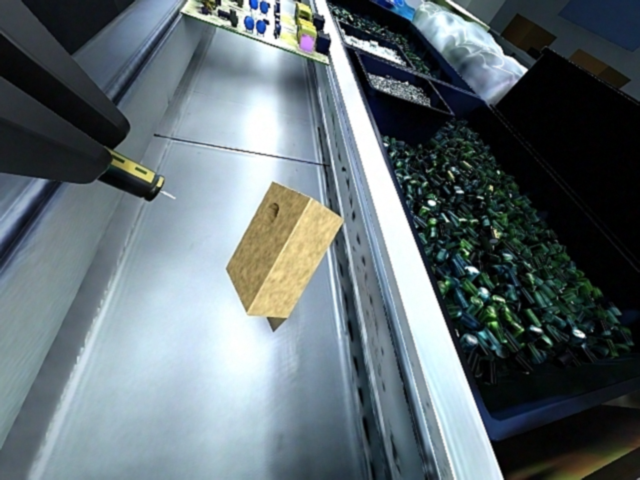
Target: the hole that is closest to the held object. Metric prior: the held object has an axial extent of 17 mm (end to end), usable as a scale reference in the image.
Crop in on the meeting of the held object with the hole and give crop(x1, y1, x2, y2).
crop(100, 80, 370, 350)
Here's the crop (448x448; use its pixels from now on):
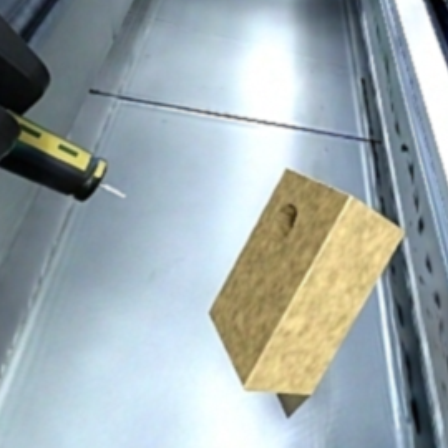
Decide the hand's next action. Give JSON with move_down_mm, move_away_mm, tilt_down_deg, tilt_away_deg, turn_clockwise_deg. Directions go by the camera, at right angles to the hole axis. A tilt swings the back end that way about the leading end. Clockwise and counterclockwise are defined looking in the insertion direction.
{"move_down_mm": -8.2, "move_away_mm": -2.8, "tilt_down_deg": 4, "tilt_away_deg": 5, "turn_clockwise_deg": 0}
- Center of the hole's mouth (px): (283, 222)
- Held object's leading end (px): (122, 194)
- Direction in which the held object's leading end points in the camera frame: [0.57, 0.36, 0.74]
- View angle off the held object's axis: 79°
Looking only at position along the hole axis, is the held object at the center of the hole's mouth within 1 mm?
No
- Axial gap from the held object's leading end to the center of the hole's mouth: 29.9 mm
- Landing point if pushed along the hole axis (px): (264, 251)
